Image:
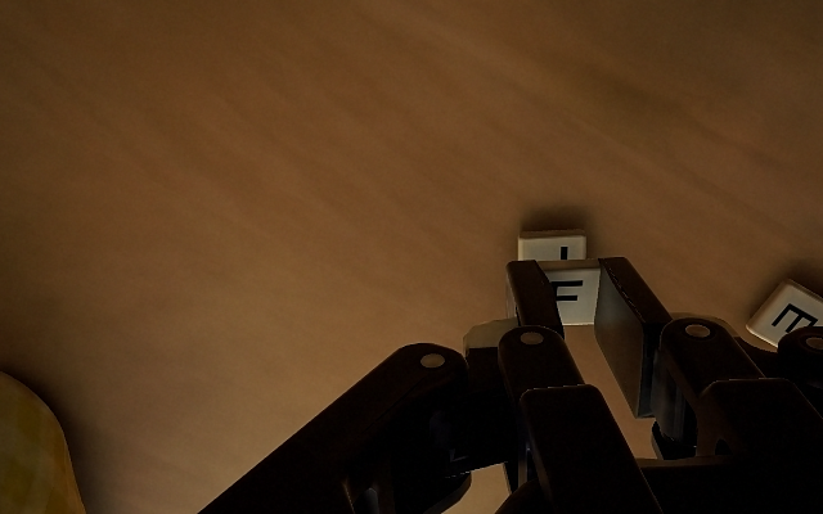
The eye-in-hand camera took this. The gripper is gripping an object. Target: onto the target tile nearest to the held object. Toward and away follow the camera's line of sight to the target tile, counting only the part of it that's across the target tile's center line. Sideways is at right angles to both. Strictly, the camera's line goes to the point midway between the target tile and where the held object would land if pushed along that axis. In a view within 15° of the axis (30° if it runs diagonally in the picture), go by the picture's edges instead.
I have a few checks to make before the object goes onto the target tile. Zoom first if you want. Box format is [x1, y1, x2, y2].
[440, 130, 640, 330]
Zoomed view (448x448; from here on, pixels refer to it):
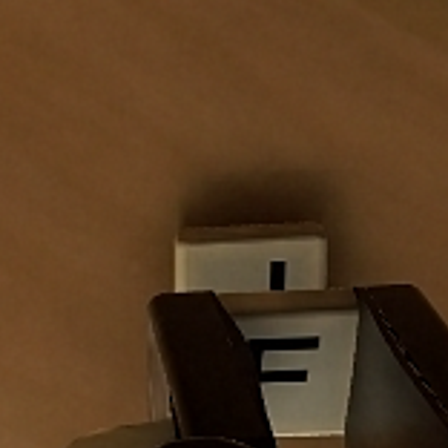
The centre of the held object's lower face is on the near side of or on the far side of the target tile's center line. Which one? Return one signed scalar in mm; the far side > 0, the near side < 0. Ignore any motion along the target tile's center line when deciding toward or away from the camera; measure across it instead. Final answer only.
-4.7
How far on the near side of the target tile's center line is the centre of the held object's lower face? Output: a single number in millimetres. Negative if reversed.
4.7
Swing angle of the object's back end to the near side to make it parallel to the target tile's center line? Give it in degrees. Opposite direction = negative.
14
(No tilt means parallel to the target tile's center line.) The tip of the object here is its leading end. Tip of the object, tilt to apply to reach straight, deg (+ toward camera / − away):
-14°
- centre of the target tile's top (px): (252, 303)
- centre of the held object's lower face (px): (273, 353)
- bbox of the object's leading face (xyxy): [184, 282, 369, 419]
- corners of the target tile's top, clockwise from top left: (177, 237), (330, 229), (325, 368), (177, 375)
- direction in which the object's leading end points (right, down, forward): [-0.01, -0.61, 0.80]
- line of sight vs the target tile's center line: 25°
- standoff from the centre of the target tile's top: 24.1 mm
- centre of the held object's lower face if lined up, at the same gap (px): (290, 387)
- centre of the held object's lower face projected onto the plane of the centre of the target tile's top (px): (237, 273)
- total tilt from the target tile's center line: 15°
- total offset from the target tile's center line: 4.7 mm
